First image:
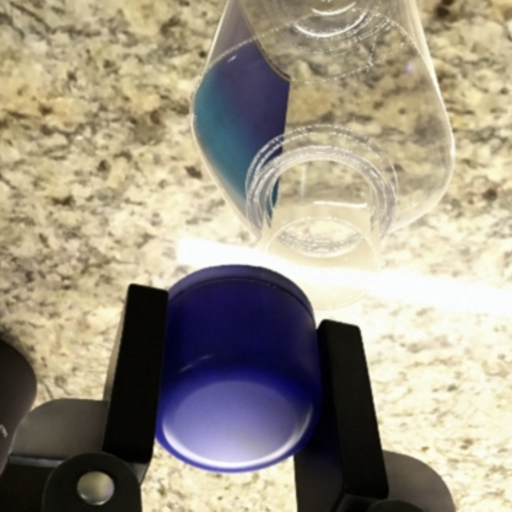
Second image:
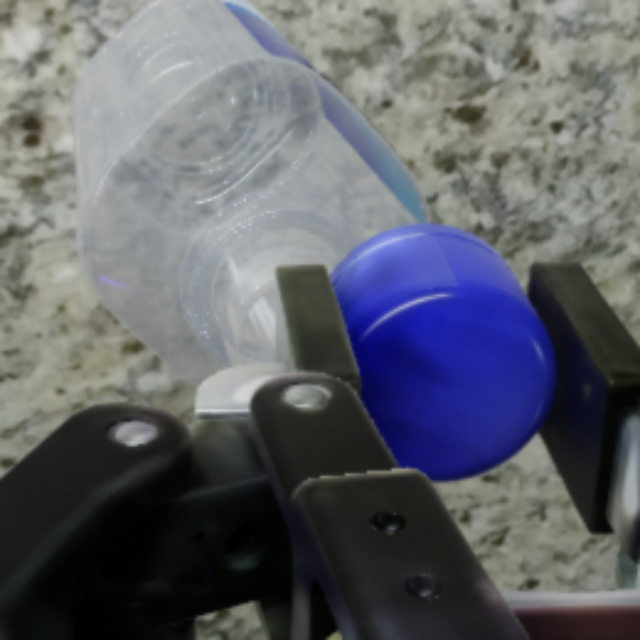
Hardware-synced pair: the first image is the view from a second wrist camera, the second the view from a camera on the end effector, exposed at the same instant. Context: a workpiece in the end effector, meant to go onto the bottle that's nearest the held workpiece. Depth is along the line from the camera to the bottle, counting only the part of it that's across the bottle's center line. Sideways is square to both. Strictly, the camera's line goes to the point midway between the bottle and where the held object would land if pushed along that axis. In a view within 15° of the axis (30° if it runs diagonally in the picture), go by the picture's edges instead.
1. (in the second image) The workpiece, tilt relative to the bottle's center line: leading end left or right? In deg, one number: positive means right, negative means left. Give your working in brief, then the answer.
Leading end at (417, 320)
20 mm back along its center line: (443, 382)
If it were straight, that would be at (458, 378)
The difference has a component of 15.4 px left
At about 7.57 px/mm, that's 15.4 / 7.57 = 2.0 mm
Its tail end leans asin(2.0 / 20) = 6° that way, so its leading end points right
=> 6
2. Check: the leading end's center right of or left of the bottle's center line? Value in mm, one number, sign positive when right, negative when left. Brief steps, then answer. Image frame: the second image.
Leading end at (417, 320), bottle at (305, 341)
Gap along the axis ≈ 14.5 mm
Pushed straight on, it lands at (392, 285)
Its miss has a component of 103.3 px right
Scale that way ≈ 6.28 px/mm
Offset = 103.3 / 6.28 = 16.4 mm
=> 16.4
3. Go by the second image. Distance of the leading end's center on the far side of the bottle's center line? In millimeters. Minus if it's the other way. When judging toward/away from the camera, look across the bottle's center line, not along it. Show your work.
The second image: leading end at (417, 320), bottle at (305, 341)
The first image: leading end at (234, 325), bottle at (319, 263)
Let g be the gap along the axis, d the offset away from the second image's camera, and s the offset to the right in the second image
s ≈ 16.4 mm
In the second image it looks 4.2 mm out along the axis: 0.44 g + 0.89 d - 0.09 s = 4.2
In the first image it looks 12.2 mm out along the axis: 0.62 g - 0.77 d + 0.16 s = 12.2
Solving: g = 14.5 mm, d = -0.8 mm
=> -0.8
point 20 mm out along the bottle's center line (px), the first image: (318, 332)
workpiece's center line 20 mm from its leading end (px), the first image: (234, 407)
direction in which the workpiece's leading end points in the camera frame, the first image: [-0.05, -0.51, 0.86]
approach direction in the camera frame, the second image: [-0.14, -0.36, 0.92]
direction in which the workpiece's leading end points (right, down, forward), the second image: [-0.04, -0.39, 0.92]
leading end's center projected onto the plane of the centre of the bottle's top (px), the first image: (242, 277)
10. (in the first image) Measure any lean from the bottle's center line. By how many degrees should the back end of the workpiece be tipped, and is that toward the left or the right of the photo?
6°, toward the left.
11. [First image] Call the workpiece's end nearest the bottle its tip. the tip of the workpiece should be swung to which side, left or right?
right
